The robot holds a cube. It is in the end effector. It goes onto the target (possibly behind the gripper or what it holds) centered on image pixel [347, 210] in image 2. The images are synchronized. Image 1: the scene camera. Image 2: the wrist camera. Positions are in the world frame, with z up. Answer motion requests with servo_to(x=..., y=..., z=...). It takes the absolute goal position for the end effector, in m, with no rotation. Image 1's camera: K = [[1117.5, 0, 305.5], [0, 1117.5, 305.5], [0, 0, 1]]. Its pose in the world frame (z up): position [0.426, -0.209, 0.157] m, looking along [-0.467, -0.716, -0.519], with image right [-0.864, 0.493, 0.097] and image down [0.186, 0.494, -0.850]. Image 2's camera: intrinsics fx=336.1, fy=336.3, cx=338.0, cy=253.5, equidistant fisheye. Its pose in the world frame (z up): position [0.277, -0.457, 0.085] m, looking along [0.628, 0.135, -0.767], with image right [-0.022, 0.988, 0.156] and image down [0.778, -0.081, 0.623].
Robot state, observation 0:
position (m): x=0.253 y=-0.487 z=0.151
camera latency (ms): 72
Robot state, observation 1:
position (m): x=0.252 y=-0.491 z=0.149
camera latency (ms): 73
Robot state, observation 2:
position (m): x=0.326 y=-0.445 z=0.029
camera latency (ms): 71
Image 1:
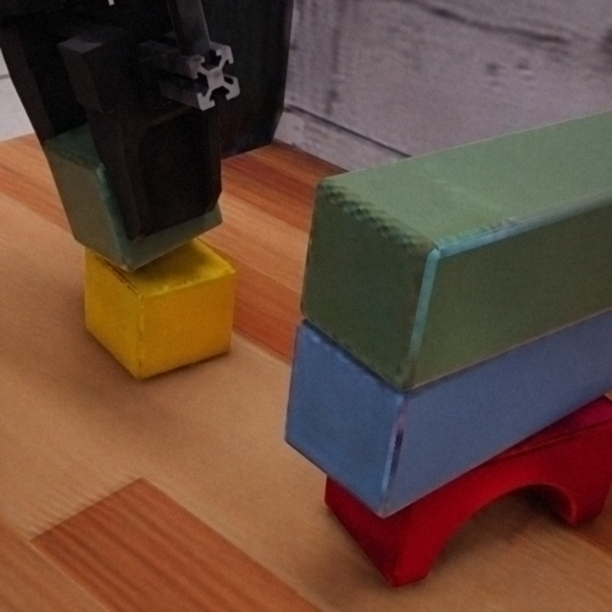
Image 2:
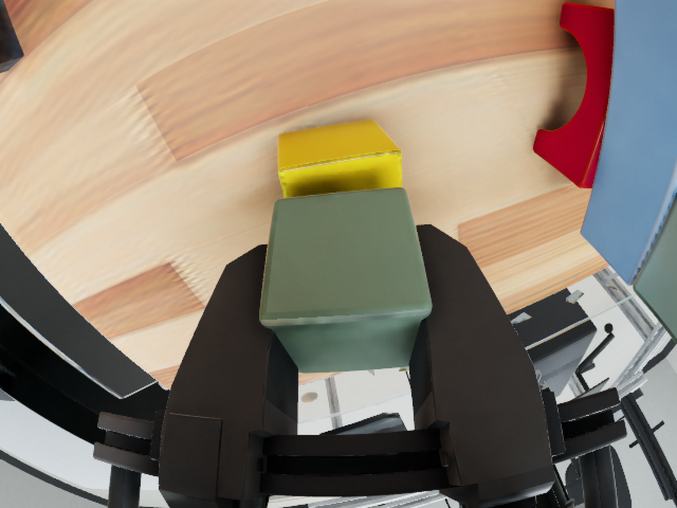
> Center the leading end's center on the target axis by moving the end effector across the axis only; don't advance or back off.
servo_to(x=0.323, y=-0.444, z=0.029)
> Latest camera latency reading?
71 ms
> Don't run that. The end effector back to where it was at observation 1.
servo_to(x=0.252, y=-0.491, z=0.149)
